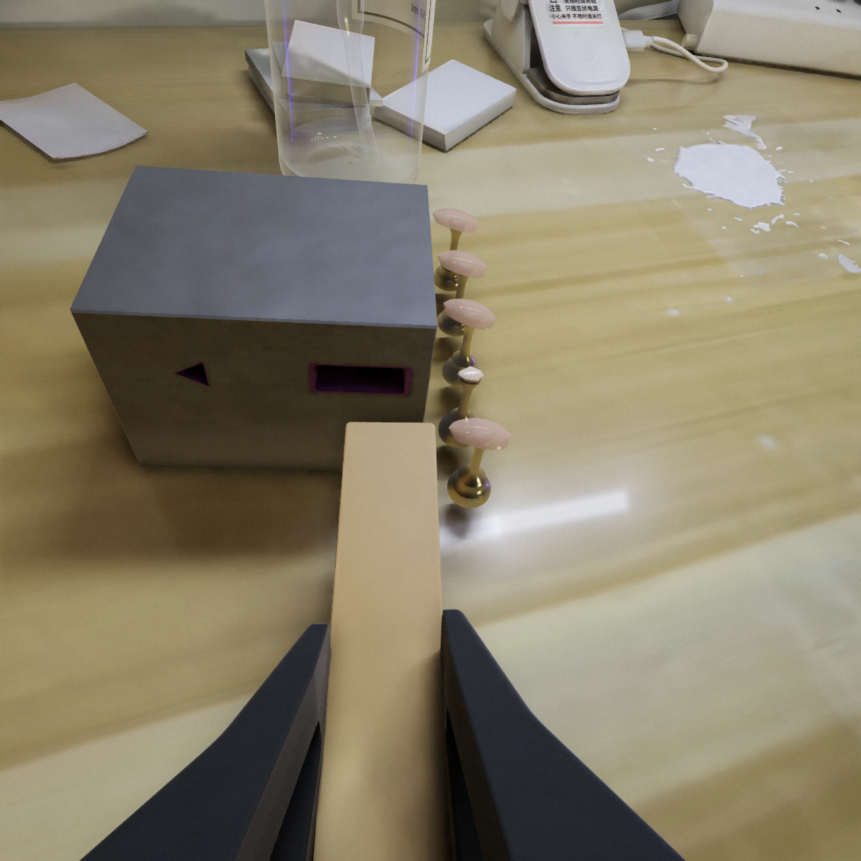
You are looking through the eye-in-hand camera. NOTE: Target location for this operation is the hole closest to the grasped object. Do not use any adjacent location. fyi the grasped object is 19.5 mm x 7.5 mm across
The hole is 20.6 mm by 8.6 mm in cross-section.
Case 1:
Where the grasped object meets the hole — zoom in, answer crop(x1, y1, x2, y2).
crop(110, 170, 620, 680)
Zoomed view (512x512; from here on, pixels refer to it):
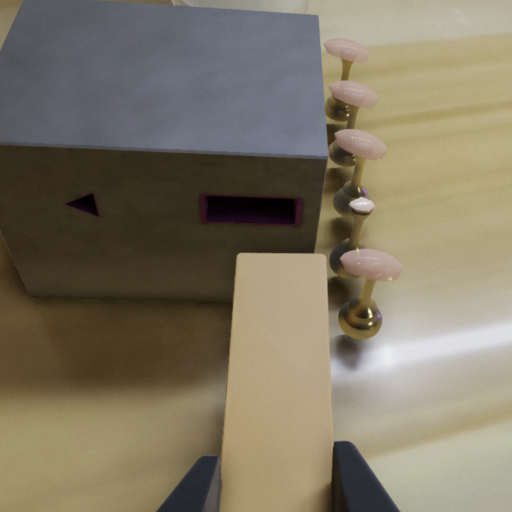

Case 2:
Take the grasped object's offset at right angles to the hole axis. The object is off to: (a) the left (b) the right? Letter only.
b

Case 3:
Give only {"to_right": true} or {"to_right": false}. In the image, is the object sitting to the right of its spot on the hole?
{"to_right": true}

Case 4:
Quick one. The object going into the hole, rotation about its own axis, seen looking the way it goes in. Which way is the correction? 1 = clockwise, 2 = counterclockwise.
1

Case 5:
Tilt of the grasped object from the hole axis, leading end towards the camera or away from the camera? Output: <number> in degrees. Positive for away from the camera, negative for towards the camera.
1

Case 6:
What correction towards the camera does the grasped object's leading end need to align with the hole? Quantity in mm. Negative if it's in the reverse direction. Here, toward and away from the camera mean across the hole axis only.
4.0

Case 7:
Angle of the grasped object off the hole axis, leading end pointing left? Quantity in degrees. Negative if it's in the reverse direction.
-1
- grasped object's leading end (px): (281, 262)
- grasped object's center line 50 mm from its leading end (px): (277, 489)
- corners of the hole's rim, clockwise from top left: (204, 195), (297, 199), (295, 224), (205, 221)
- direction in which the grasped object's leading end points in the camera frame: [-0.02, -0.78, 0.63]
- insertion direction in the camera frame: [-0.04, -0.79, 0.62]
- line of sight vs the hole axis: 47 degrees
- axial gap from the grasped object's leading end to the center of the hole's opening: 11.8 mm
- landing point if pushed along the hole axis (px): (281, 223)
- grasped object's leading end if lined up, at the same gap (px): (249, 250)
